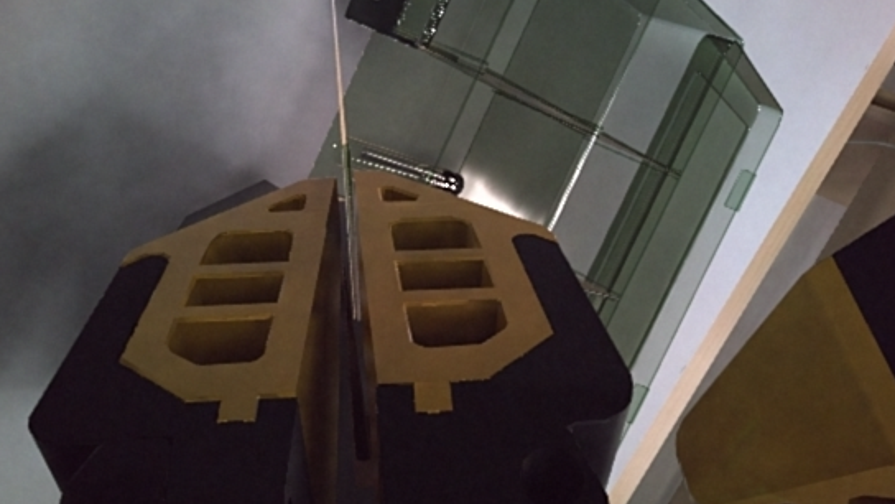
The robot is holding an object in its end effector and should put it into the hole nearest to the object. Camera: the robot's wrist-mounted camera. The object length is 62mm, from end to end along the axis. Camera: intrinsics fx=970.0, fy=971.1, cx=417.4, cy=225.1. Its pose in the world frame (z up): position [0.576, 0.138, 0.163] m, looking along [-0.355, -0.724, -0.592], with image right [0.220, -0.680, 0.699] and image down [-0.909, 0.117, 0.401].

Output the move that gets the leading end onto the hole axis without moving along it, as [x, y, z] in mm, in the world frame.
[-15.2, 9.4, 16.4]

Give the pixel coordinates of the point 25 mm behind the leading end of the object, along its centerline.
[346, 161]

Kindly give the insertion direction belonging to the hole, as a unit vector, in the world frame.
[-0.74, -0.56, -0.37]

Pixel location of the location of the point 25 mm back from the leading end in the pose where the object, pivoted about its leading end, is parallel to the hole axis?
[347, 160]

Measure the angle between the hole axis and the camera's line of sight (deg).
20

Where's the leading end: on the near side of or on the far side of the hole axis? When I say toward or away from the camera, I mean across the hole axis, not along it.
far side

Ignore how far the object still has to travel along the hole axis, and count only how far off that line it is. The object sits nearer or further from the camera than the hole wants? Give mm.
Further, 24 mm.

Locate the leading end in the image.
[351, 227]

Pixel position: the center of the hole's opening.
[356, 349]

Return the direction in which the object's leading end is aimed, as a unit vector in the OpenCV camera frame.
[-0.03, 0.46, 0.89]

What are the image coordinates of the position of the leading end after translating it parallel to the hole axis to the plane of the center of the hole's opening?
[351, 232]
